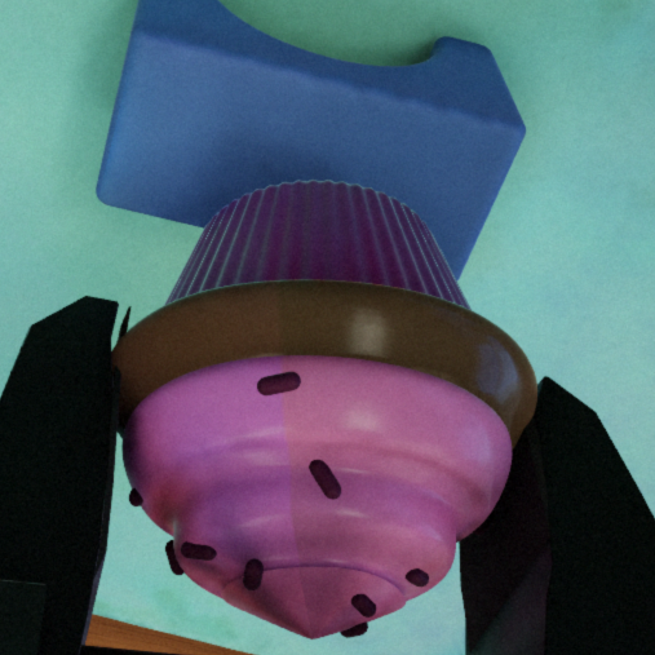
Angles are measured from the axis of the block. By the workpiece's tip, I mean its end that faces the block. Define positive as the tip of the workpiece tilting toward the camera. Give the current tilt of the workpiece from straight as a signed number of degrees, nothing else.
20
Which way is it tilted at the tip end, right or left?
right
